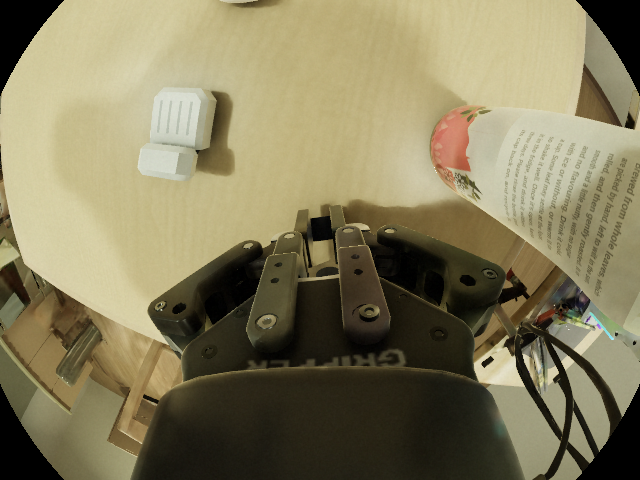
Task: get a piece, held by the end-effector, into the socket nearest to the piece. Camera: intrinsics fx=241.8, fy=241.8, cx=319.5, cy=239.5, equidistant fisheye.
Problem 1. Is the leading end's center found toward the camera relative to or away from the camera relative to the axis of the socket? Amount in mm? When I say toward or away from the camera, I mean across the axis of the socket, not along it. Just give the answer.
7.2 mm away

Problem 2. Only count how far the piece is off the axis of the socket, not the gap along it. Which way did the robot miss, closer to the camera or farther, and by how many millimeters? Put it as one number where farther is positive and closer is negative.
+7.2 mm

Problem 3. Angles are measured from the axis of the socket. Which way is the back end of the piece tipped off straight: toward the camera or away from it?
The back end is tipped away from the camera.

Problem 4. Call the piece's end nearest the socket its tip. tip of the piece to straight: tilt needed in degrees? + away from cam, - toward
+25°
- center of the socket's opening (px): [328, 273]
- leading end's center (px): [324, 239]
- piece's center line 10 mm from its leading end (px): [322, 224]
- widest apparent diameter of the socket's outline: 25 px
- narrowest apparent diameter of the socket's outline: 15 px
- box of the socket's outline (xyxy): [316, 266, 340, 281]
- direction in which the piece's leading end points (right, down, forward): [0.14, 0.99, 0.05]
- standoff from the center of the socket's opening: 22.0 mm
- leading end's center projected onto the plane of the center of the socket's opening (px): [328, 267]
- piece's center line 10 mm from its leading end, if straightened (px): [322, 225]
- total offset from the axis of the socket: 7.2 mm
